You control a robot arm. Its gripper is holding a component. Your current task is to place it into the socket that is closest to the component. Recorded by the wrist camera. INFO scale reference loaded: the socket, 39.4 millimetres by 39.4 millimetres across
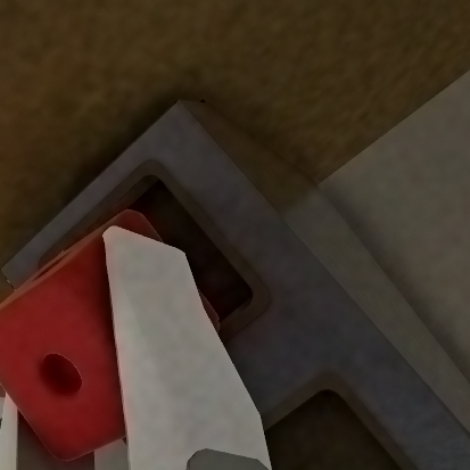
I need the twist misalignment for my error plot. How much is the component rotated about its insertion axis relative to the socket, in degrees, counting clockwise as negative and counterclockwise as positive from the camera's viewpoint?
-8°
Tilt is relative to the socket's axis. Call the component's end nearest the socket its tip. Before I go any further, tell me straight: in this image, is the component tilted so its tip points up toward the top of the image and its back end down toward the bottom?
Yes
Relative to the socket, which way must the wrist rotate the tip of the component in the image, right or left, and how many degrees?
Left, 5 degrees
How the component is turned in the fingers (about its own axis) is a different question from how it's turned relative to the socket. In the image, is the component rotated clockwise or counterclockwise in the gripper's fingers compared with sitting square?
clockwise
